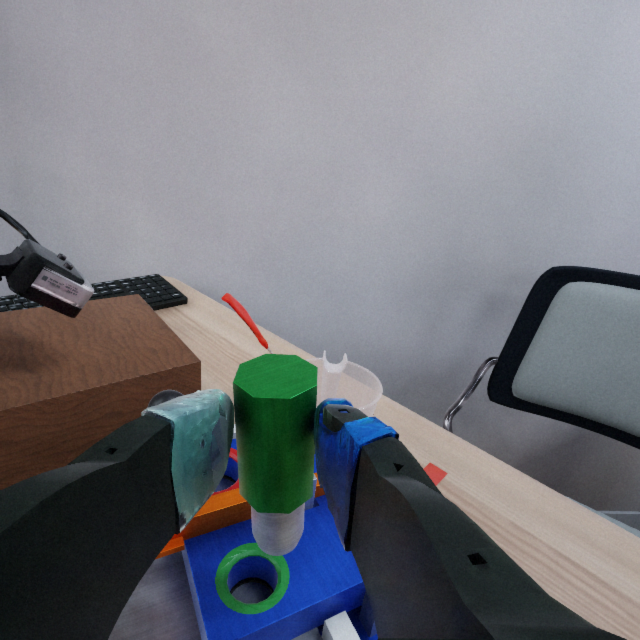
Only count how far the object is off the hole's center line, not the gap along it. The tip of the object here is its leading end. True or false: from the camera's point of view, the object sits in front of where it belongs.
True

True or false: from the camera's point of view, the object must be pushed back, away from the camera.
True

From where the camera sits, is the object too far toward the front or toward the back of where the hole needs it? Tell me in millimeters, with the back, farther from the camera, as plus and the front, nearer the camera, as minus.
-4.7 mm

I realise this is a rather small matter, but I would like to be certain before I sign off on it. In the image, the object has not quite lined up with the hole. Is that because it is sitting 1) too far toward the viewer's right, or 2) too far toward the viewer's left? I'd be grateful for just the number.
1

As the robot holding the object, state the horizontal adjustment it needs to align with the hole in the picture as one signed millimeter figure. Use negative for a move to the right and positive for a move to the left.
+7.6 mm

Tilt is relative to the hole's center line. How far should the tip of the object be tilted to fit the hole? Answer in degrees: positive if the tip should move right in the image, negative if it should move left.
-4°
